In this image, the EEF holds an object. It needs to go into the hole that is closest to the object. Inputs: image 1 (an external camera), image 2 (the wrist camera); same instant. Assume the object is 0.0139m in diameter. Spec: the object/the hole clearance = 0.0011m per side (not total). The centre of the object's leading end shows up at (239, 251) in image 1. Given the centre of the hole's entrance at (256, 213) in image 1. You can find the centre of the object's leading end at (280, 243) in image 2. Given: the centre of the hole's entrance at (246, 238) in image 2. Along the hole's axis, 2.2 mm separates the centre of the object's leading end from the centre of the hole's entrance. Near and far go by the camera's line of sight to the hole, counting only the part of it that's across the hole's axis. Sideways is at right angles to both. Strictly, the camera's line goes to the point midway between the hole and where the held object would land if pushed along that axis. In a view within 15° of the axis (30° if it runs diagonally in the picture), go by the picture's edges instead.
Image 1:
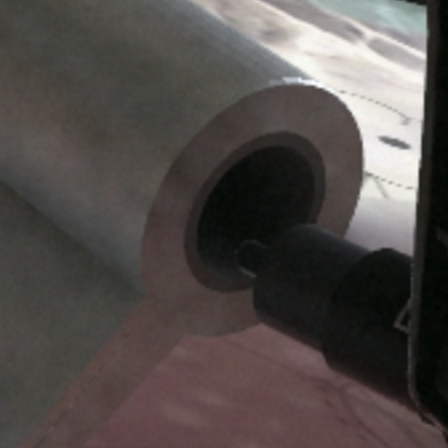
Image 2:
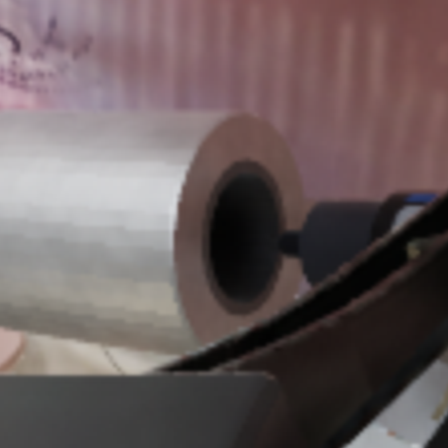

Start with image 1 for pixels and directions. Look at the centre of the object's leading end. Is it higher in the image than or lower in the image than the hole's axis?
lower

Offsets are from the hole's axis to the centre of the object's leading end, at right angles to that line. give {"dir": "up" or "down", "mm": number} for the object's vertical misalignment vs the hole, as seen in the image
{"dir": "down", "mm": 4.4}

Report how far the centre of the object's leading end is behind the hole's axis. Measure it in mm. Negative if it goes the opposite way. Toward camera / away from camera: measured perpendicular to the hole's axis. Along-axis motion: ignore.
-1.2

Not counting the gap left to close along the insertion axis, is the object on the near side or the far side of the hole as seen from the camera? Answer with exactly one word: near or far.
near

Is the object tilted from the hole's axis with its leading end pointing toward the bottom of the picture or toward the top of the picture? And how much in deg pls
down, 9°

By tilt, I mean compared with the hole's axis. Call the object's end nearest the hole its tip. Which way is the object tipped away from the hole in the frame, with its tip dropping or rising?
dropping

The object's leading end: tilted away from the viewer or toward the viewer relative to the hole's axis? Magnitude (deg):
toward, 2°
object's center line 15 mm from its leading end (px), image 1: (344, 302)
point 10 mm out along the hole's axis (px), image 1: (316, 256)
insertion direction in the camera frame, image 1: [-0.65, -0.46, 0.61]
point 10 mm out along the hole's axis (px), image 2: (318, 242)
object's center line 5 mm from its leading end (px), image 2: (312, 245)
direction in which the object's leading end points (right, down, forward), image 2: [-0.81, 0.10, 0.58]
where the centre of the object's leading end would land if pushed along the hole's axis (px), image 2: (265, 242)
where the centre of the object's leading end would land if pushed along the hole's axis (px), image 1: (226, 242)

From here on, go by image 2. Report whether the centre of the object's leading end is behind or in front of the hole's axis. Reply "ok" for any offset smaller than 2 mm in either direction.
behind
